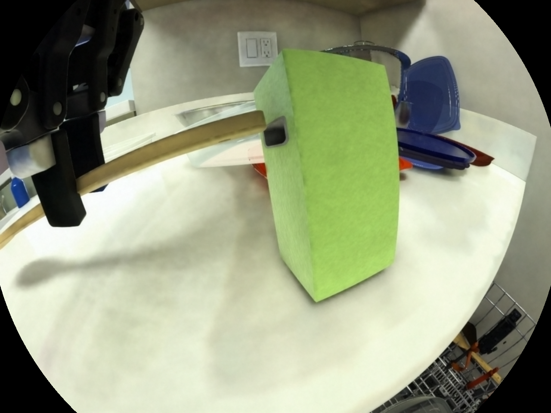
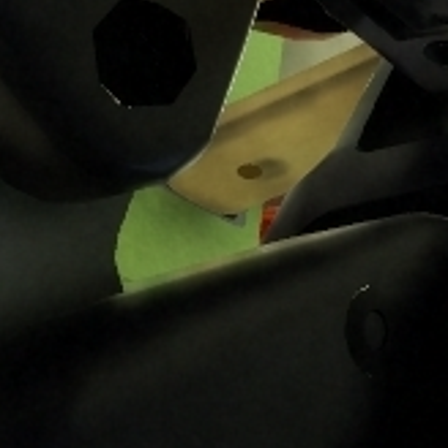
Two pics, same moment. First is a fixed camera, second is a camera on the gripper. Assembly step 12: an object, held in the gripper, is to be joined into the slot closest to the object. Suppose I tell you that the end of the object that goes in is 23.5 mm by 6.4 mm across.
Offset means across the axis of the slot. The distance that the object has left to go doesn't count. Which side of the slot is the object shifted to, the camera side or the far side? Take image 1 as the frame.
The camera side, 3.7 mm.
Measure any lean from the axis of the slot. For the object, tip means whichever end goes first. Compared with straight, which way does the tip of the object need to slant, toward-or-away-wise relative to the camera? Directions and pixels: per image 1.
Away from the camera
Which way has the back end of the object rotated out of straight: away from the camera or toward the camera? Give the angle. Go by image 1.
Away from the camera, 5.8°
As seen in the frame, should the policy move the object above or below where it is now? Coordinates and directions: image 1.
Below
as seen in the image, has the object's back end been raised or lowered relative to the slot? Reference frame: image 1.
it's been lowered.
